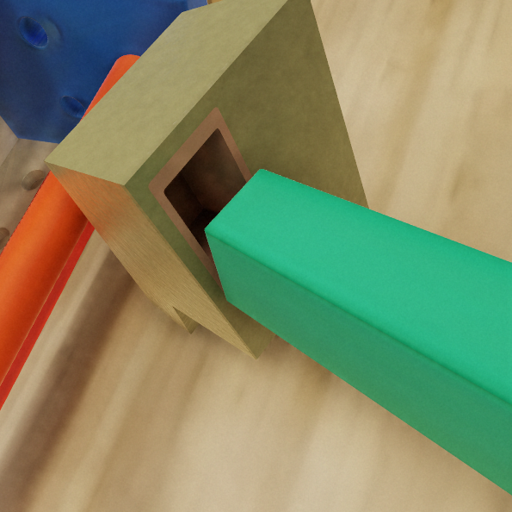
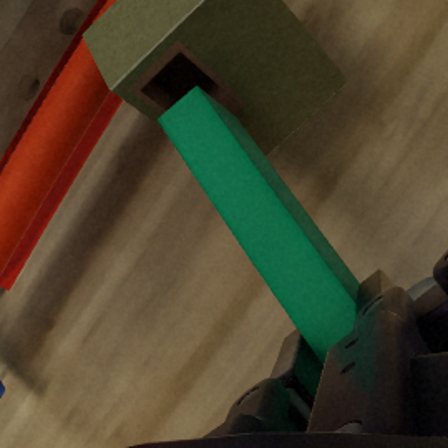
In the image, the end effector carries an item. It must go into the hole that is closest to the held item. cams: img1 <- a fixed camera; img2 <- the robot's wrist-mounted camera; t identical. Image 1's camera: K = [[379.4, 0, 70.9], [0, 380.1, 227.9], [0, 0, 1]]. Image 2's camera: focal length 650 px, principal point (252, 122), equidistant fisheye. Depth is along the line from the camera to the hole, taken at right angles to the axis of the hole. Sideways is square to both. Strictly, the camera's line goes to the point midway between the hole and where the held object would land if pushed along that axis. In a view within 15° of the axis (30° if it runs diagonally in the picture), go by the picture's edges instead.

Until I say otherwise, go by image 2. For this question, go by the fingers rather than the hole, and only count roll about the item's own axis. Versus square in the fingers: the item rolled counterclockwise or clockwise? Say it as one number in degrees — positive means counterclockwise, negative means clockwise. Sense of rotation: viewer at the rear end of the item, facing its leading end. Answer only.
-1
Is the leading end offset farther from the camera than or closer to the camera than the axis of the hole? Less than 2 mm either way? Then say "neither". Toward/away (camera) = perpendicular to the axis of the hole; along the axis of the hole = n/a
Farther
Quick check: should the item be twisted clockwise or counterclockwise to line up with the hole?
counterclockwise
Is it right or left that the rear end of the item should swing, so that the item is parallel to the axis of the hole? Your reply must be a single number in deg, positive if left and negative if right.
1
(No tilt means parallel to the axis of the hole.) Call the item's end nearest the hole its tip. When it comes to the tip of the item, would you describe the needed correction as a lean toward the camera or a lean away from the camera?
Away
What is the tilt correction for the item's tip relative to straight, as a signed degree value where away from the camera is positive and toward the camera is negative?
+15°
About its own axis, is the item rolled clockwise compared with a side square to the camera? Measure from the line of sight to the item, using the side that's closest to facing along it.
No
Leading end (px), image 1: (240, 242)
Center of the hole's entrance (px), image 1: (222, 212)
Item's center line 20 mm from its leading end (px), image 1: (352, 303)
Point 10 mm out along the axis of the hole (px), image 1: (268, 225)
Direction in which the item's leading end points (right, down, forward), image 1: [-0.57, -0.45, 0.68]
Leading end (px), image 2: (198, 117)
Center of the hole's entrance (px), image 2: (190, 96)
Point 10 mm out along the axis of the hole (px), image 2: (204, 116)
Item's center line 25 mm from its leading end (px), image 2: (243, 181)
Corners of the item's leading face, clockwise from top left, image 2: (155, 118), (196, 84), (236, 117), (200, 147)
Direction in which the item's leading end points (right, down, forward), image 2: [-0.53, -0.71, 0.46]
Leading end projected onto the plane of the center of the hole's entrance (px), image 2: (192, 109)
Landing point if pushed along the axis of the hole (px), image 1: (223, 235)
